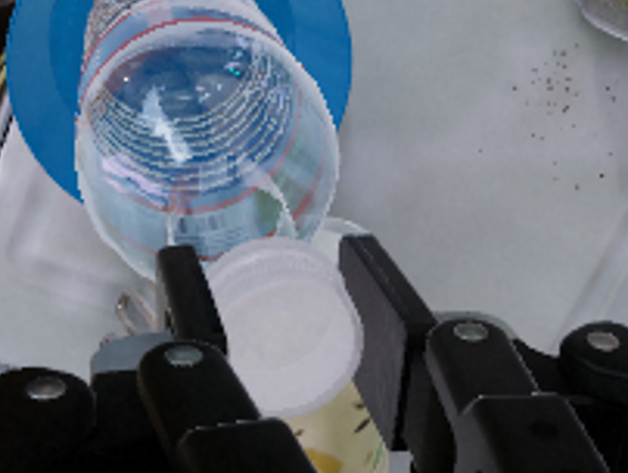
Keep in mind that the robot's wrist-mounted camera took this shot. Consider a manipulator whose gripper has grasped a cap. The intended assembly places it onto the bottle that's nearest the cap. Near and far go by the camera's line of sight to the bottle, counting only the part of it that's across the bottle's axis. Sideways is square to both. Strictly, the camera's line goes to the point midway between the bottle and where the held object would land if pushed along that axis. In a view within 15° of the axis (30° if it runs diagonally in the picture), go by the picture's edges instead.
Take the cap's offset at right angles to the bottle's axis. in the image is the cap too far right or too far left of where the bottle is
too far right

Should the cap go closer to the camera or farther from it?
Closer

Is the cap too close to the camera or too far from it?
Too far
